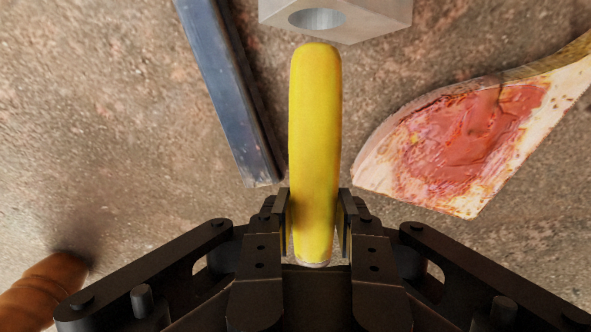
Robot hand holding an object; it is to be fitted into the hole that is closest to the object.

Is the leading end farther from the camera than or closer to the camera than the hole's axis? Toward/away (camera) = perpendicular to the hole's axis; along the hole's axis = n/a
closer
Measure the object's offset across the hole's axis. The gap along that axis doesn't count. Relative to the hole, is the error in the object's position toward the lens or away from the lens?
Toward the lens
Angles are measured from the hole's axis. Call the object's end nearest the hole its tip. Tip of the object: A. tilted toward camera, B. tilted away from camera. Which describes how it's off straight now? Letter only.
A
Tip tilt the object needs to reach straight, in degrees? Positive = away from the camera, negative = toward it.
+3°
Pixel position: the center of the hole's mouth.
(316,19)
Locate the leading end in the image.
(316,44)
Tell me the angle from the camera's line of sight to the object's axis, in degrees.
78
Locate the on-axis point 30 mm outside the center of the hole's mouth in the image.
(315,83)
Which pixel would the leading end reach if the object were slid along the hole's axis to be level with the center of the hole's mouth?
(317,18)
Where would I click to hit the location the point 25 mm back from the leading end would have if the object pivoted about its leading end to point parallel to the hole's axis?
(315,97)
